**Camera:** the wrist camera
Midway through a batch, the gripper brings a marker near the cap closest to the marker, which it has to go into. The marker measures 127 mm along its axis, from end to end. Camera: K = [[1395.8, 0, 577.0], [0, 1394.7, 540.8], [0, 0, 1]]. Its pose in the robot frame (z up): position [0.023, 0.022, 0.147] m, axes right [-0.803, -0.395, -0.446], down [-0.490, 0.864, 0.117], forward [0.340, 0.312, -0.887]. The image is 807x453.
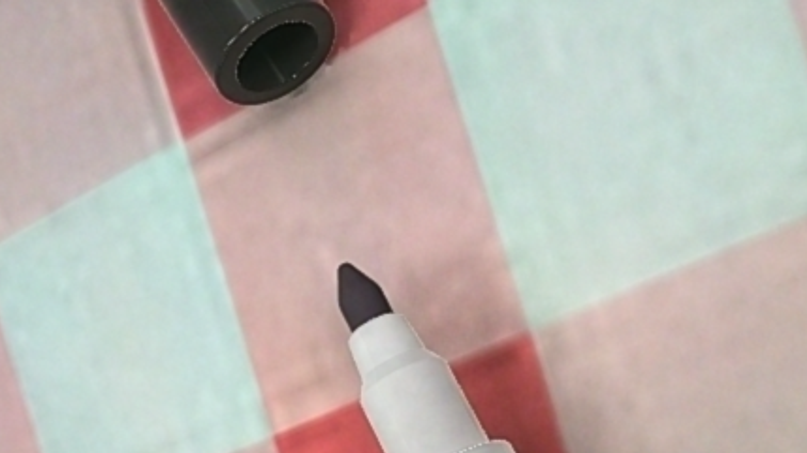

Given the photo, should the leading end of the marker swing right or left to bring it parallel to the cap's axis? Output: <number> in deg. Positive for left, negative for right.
7

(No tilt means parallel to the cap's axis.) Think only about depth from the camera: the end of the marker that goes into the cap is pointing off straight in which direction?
Toward the camera
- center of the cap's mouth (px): (278, 57)
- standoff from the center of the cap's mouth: 28.7 mm
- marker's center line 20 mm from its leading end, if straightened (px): (440, 406)

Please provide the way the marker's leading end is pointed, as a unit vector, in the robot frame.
[0.83, -0.55, 0.01]

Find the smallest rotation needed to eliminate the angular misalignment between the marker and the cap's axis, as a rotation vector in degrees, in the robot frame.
[0, 1, 9]
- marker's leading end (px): (343, 264)
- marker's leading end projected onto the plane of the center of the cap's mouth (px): (209, 72)
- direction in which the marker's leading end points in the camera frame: [-0.46, -0.88, 0.10]
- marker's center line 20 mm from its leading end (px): (423, 421)

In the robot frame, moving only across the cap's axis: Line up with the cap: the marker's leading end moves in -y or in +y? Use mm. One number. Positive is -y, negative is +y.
4.1

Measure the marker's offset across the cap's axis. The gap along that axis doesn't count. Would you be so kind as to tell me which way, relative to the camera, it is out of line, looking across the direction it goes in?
Toward the camera
